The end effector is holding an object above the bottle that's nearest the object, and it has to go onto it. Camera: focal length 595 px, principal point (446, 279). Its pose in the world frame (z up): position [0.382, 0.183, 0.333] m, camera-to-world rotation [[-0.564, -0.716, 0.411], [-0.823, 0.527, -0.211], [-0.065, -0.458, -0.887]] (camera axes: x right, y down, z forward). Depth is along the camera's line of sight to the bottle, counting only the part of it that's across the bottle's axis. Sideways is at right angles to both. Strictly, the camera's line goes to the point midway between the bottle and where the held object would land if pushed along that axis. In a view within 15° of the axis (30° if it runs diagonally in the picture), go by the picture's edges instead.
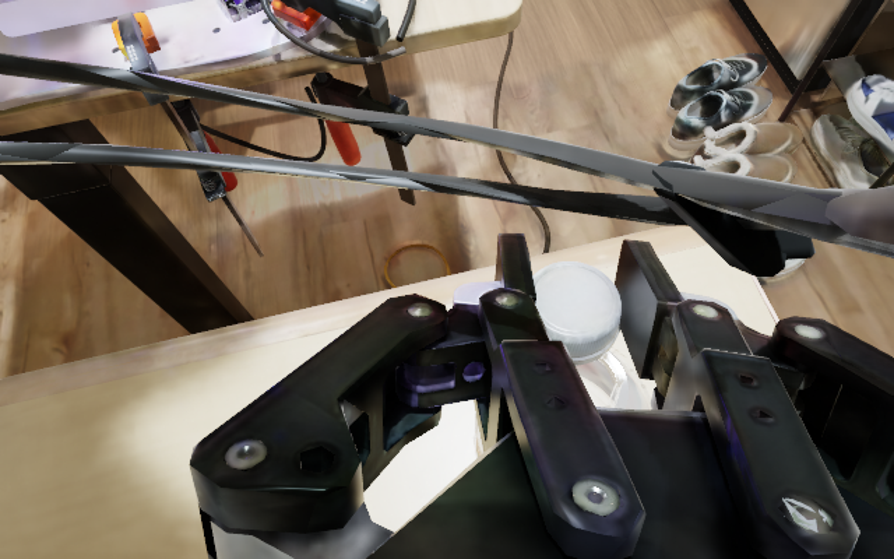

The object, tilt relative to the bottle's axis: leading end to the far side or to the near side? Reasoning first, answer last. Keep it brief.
If it were straight, the object would be seen about 24° from end-on
It's seen about 32° from end-on
Its top leans 32 - 24 = 8° to the far side, so its leading end points to the near side
Final answer: Near side
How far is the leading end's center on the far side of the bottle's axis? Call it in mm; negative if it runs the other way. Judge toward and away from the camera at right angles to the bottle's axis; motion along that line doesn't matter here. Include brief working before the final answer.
Leading end at (565, 319), bottle at (580, 376)
Gap along the axis ≈ 13.4 mm
Pushed straight on, it lands at (560, 337)
Its miss has a component of 30.8 px to the far side
Scale that way ≈ 3.12 px/mm
Offset = 30.8 / 3.12 = 9.9 mm
Final answer: 9.9
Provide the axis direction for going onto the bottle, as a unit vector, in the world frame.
[0.00, 0.00, -1.00]
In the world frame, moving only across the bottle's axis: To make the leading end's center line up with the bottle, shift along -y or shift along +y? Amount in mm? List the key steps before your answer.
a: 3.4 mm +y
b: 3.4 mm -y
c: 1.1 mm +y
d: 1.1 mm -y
Move right ≈ 9.1 mm, along [-0.84, -0.54, 0.00]
Move to the far side ≈ -9.9 mm, along [0.54, -0.84, 0.00]
y: 9.1 × -0.54 + -9.9 × -0.84 = 3.4 mm
Final answer: a
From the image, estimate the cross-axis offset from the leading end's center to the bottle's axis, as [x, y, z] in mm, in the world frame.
[-13.0, 3.4, 0.0]
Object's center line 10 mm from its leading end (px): (572, 300)
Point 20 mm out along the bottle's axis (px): (590, 353)
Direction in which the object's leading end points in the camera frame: [-0.01, 0.56, 0.83]
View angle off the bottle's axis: 20°
